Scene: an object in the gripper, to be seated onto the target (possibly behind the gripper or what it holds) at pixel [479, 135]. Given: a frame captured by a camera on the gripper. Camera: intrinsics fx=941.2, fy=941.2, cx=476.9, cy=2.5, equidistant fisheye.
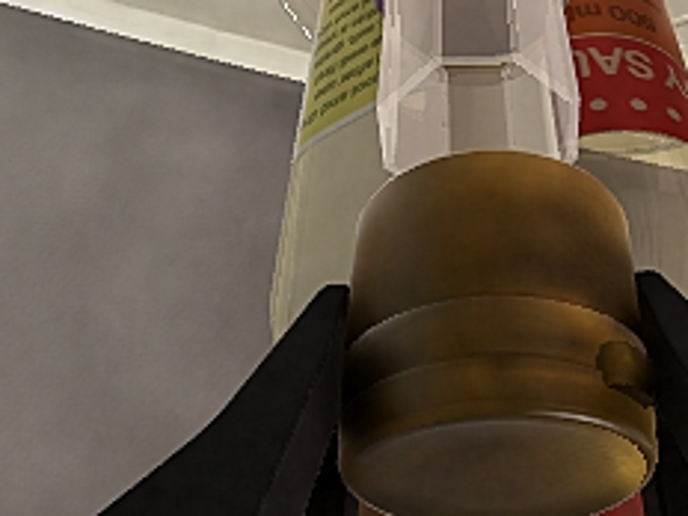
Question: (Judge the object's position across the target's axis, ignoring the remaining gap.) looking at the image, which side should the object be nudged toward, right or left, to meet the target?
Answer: left
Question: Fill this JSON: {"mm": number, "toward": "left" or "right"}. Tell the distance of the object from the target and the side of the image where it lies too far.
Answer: {"mm": 0.9, "toward": "right"}
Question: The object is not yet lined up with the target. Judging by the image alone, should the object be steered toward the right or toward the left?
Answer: Toward the left
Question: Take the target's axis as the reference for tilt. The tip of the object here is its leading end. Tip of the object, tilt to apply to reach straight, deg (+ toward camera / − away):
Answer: -4°
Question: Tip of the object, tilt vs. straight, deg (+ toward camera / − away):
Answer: 4°
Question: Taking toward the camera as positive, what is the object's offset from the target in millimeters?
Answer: -4.3 mm
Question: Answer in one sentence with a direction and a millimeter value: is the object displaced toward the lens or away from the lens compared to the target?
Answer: It is displaced 4.3 mm away from the lens.
